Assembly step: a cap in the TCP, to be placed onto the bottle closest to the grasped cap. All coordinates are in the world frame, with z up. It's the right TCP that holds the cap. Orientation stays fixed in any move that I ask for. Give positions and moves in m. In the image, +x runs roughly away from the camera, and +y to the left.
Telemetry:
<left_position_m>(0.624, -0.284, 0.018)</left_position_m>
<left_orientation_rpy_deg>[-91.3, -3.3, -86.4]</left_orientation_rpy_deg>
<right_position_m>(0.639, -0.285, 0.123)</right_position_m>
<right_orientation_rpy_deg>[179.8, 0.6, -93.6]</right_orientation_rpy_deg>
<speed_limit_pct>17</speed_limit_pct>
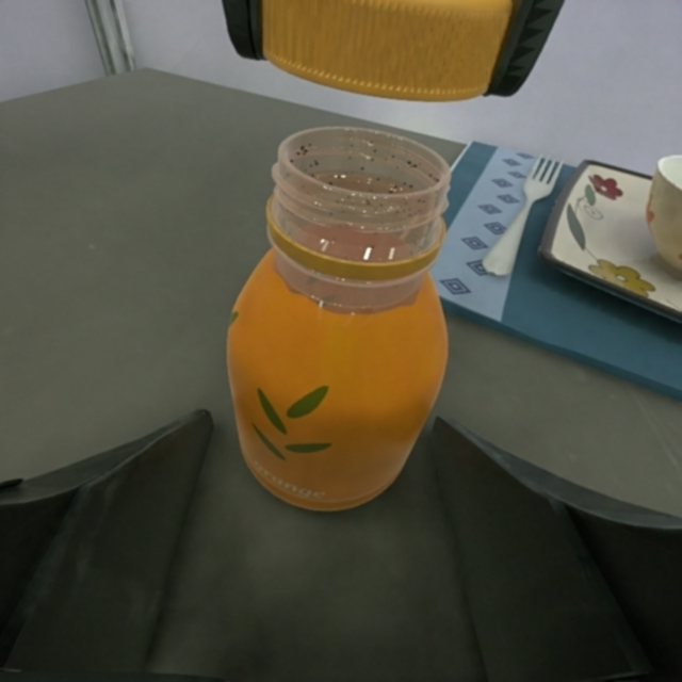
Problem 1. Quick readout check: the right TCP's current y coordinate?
-0.285 m
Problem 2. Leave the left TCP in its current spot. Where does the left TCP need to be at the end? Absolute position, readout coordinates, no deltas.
(0.624, -0.284, 0.018)
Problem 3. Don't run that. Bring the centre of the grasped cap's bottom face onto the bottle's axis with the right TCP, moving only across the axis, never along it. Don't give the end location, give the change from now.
(-0.005, 0.000, 0.000)
